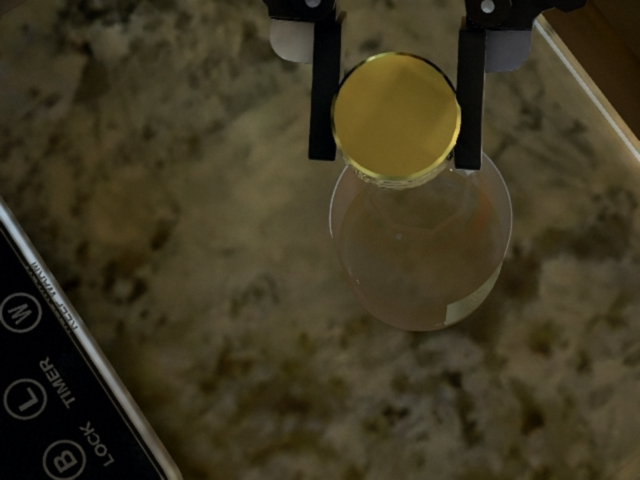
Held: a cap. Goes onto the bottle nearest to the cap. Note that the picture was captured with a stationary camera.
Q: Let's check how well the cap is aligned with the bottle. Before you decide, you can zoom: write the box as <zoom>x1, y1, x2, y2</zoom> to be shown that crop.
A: <zoom>150, 0, 500, 350</zoom>
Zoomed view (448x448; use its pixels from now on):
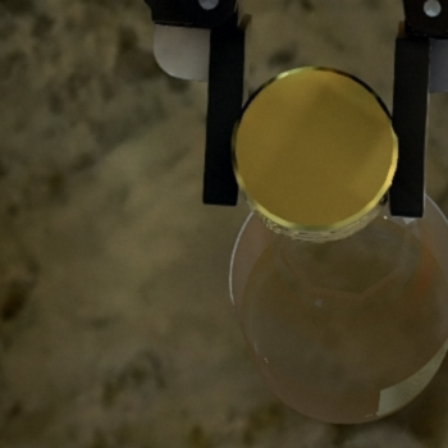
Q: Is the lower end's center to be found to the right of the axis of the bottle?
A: No
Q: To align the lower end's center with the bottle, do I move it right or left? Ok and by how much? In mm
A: Right, 6.3 mm
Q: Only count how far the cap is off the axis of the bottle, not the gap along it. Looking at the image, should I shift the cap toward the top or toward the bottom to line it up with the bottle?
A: Shift it toward the bottom of the image.
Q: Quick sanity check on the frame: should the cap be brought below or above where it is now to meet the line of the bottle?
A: Below
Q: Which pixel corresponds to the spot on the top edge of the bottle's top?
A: (346, 158)
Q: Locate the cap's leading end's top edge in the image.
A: (316, 82)
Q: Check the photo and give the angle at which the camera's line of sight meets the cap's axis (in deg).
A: 9°
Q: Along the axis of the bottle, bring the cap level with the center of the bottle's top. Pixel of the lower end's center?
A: (316, 164)
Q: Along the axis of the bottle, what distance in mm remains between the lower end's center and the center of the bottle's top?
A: Hard to tell when looking along the axis: about 0 to 43 mm. A look from the side would help.
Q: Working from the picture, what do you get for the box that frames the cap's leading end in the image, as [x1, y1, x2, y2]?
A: [235, 82, 398, 242]
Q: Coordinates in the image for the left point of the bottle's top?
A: (269, 234)
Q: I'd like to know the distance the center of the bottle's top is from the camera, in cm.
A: 64.6 cm
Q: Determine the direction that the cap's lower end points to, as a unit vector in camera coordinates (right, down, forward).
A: [0.06, 0.11, 0.99]
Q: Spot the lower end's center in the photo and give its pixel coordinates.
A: (316, 162)
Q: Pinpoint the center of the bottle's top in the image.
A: (346, 234)
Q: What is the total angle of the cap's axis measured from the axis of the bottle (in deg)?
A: 1°
